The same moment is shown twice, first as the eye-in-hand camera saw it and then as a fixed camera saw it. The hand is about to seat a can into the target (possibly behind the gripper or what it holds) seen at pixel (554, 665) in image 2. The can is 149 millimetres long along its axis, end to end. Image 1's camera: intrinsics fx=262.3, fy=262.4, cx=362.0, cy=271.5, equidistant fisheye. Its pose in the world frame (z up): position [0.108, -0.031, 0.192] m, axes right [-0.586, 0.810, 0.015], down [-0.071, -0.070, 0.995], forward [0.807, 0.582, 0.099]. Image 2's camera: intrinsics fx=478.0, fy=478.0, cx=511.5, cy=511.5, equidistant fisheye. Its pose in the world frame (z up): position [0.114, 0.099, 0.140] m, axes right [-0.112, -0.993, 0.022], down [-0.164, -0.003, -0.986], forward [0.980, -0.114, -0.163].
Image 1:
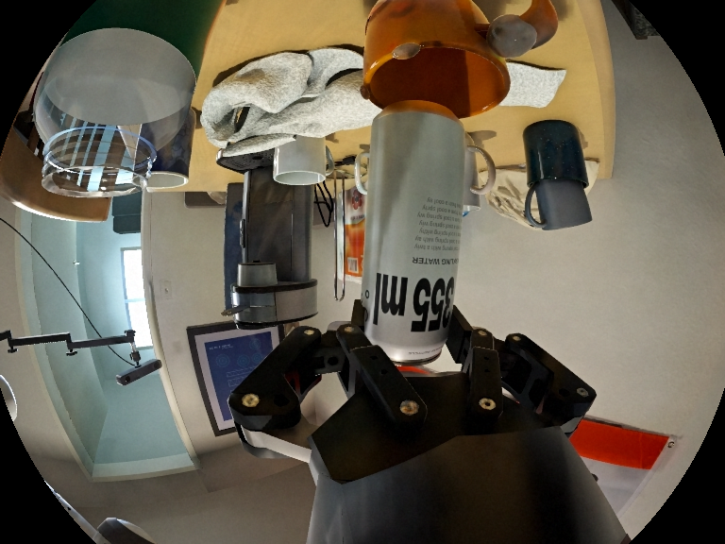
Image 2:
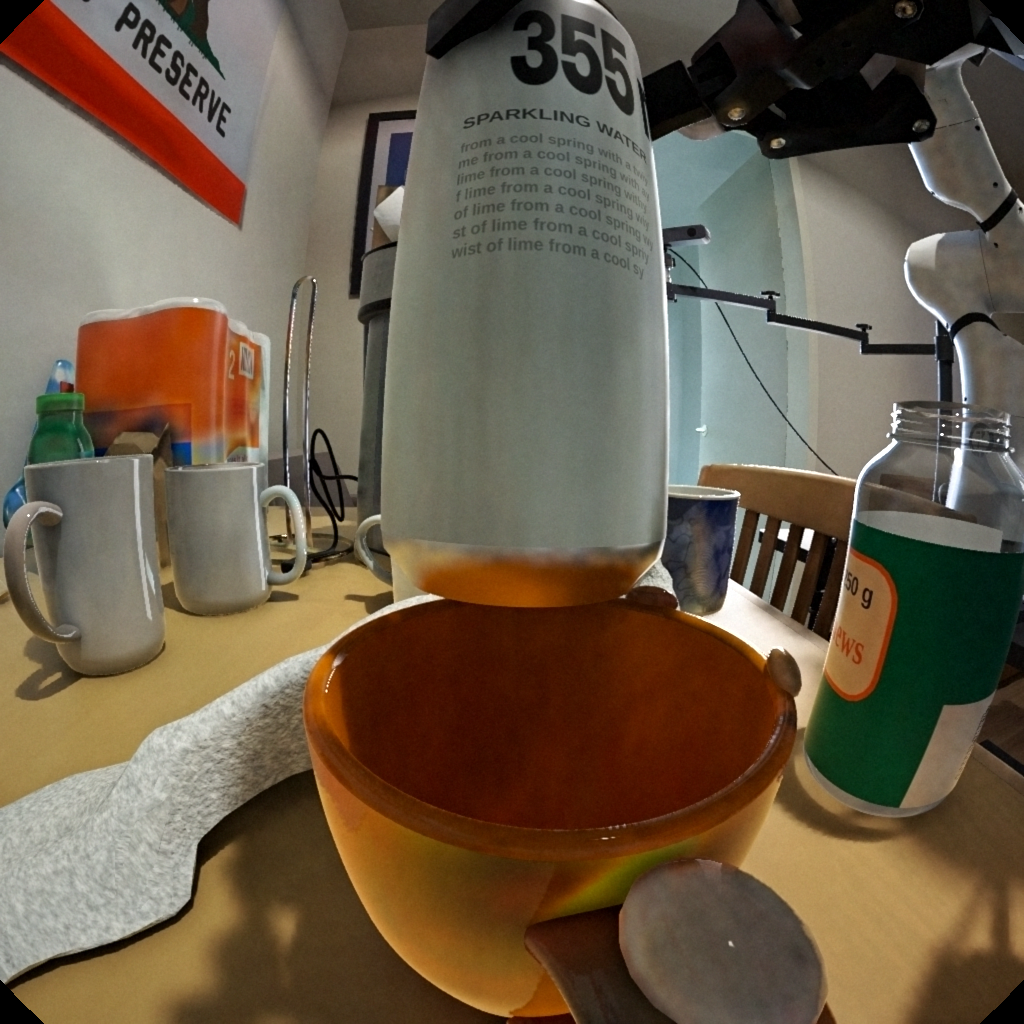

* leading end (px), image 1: [418, 115]
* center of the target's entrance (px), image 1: [437, 90]
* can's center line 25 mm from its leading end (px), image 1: [417, 151]
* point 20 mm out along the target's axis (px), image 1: [441, 118]
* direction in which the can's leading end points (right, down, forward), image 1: [0.06, -0.98, -0.17]
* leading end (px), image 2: [521, 582]
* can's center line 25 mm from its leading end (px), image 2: [525, 462]
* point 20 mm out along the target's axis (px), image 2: [560, 556]
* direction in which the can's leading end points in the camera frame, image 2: [-0.03, 1.00, 0.06]
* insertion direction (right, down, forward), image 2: [-0.02, 0.99, 0.16]
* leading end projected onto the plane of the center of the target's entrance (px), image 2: [520, 623]
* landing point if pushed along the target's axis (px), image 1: [417, 103]

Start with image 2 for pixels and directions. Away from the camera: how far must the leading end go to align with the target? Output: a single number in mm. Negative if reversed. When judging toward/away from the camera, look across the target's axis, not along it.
-19.1

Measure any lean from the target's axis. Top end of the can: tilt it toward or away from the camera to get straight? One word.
toward

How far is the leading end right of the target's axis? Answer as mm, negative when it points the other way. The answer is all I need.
-7.0

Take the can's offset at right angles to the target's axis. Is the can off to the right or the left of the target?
It's off to the left.

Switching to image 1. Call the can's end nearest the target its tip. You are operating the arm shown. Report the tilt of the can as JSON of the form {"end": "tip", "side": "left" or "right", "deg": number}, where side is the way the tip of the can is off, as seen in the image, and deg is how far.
{"end": "tip", "side": "right", "deg": 5}

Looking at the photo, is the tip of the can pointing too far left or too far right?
It's pointing too far right.
